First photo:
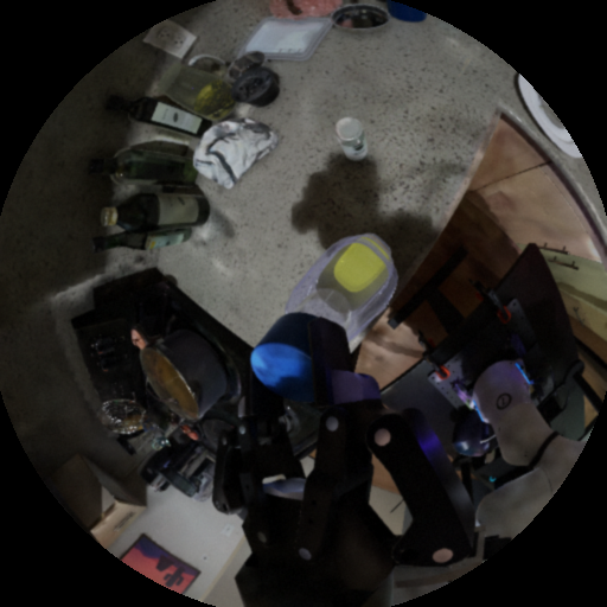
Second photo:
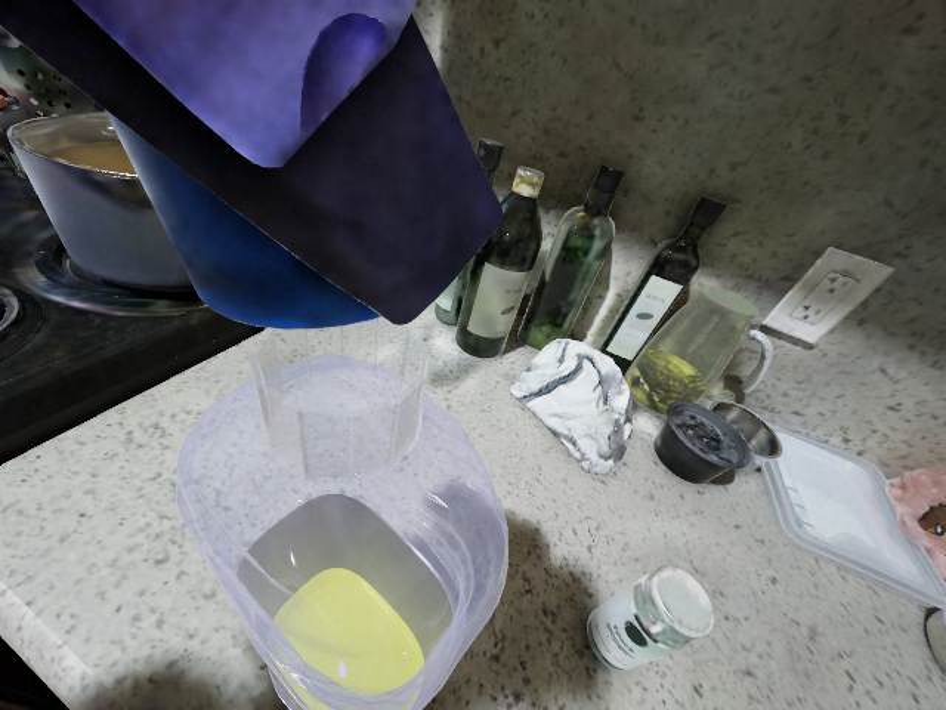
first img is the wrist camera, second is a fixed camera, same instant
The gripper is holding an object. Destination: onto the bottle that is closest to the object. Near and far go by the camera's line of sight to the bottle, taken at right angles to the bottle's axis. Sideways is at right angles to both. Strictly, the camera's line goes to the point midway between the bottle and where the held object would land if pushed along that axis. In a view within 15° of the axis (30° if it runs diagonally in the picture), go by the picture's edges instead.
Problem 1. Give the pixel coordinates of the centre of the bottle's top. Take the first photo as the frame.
[317, 325]
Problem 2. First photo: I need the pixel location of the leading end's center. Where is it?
[306, 342]
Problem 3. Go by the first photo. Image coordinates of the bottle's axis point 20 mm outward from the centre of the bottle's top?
[307, 340]
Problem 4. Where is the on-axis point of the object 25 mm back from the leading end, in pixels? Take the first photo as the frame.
[289, 374]
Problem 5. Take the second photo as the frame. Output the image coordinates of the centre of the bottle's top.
[347, 351]
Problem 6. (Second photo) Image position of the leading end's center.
[335, 268]
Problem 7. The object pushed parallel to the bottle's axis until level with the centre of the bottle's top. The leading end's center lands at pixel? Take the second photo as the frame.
[336, 347]
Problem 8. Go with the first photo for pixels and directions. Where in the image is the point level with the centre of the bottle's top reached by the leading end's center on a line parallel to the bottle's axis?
[316, 328]
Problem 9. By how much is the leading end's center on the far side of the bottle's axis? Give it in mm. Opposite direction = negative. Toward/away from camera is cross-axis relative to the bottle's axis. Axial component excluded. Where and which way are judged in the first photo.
2.4
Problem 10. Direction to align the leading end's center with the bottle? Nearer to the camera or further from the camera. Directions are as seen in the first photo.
nearer
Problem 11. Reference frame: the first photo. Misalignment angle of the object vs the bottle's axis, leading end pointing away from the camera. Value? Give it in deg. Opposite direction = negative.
-10
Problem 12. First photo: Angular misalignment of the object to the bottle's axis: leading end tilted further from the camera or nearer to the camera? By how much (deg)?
nearer, 10 deg
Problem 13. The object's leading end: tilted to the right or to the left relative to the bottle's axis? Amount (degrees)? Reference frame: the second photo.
right, 10 deg
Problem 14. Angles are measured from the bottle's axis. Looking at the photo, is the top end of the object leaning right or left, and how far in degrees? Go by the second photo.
Left, 10°
